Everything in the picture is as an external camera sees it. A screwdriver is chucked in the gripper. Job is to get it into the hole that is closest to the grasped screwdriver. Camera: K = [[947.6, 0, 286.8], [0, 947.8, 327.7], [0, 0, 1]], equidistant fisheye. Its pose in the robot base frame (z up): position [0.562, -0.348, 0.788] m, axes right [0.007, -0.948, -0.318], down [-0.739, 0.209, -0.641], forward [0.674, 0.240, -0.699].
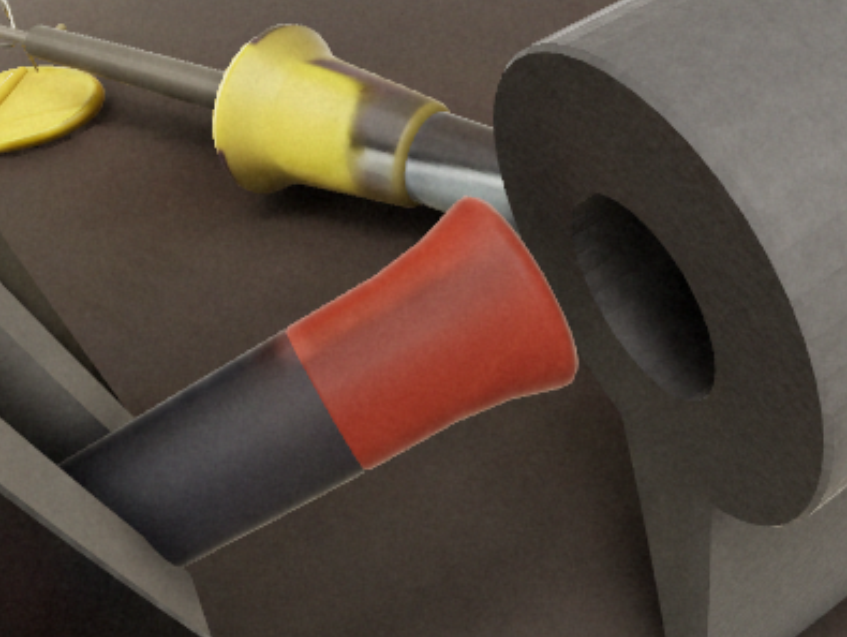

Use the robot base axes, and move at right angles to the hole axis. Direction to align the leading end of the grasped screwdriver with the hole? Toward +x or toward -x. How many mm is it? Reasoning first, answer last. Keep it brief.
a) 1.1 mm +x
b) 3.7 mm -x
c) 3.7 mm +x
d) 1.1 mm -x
Move toward the bottom of the picture ≈ 5.5 mm, along [-0.72, -0.32, -0.62]
Move further from the camera ≈ 0.5 mm, along [0.57, 0.25, -0.78]
x: 5.5 × -0.72 + 0.5 × 0.57 = -3.7 mm
Answer: b
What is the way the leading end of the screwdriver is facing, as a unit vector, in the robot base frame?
[0.35, -0.94, 0.07]
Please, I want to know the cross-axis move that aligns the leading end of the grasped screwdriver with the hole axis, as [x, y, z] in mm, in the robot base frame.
[-3.7, -1.6, -3.8]
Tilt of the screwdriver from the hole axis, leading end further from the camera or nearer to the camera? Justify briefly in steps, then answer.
If it were straight, the screwdriver would be seen about 73° from end-on
It's seen about 78° from end-on
Its back end leans 78 - 73 = 5° further from the camera, so its leading end points nearer to the camera
Answer: Nearer
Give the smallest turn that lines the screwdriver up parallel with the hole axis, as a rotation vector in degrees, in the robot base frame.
[4, 2, 4]
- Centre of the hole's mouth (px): [639, 299]
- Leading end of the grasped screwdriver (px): [524, 285]
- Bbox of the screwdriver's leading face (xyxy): [469, 191, 582, 378]
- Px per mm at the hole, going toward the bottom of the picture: 12.7
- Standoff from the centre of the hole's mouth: 7.8 mm
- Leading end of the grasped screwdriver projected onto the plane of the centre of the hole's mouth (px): [605, 237]
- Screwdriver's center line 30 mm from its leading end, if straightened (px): [177, 483]
